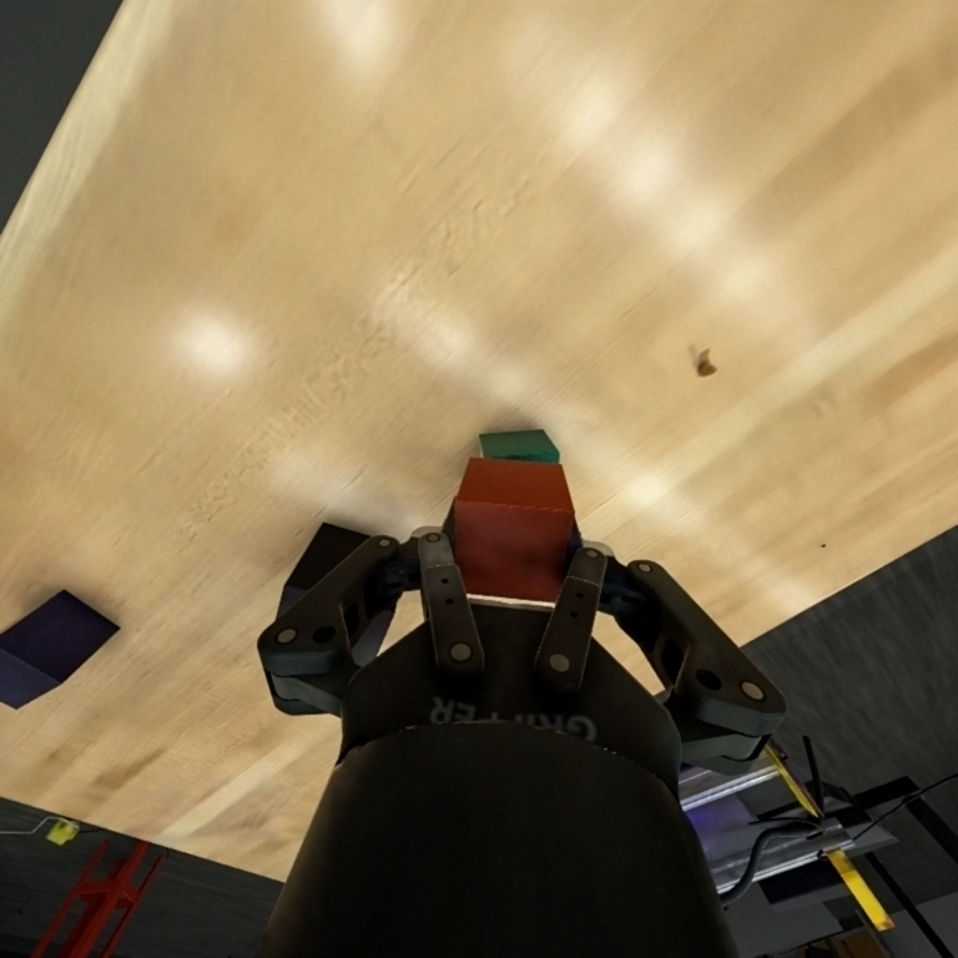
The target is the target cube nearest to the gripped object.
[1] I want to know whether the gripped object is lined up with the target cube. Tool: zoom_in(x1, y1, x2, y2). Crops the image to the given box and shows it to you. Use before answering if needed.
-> zoom_in(410, 430, 580, 600)
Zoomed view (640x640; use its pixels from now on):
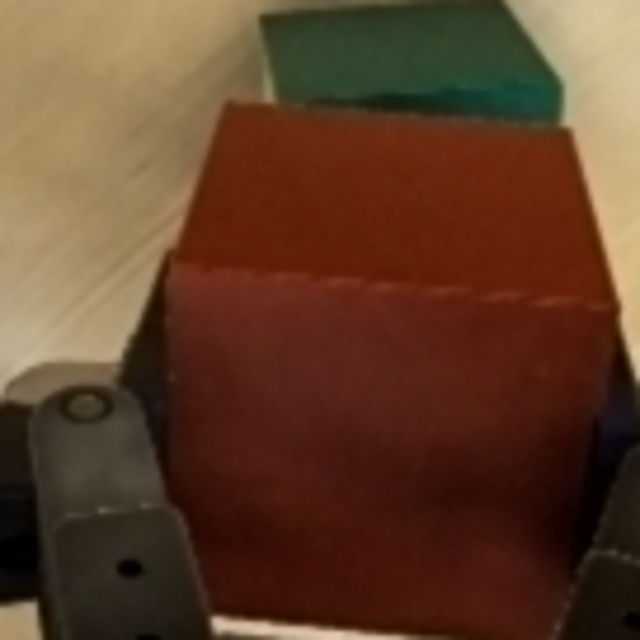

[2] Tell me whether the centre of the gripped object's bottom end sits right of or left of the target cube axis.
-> Left

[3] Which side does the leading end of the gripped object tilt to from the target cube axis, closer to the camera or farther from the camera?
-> Farther

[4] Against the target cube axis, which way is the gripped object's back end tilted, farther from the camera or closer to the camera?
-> Closer

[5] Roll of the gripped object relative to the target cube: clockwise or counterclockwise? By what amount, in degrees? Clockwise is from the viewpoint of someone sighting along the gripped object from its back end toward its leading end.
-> Clockwise, 6°

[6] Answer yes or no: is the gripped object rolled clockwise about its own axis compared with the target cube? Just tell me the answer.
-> Yes

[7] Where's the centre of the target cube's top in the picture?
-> (421, 223)

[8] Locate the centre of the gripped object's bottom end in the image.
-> (382, 266)

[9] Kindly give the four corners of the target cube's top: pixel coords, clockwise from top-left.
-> (273, 103), (566, 81), (555, 332), (287, 354)

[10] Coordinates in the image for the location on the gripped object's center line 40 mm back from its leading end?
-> (376, 421)

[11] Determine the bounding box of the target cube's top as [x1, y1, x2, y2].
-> [273, 81, 566, 354]

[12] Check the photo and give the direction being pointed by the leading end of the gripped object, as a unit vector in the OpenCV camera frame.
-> [0.10, -0.42, 0.90]

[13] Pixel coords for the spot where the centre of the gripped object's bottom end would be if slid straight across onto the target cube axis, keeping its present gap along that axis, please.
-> (436, 262)

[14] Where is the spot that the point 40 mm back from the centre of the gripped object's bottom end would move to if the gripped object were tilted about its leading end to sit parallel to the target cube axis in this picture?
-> (428, 421)

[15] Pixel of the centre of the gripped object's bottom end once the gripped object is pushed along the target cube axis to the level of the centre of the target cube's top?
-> (370, 226)
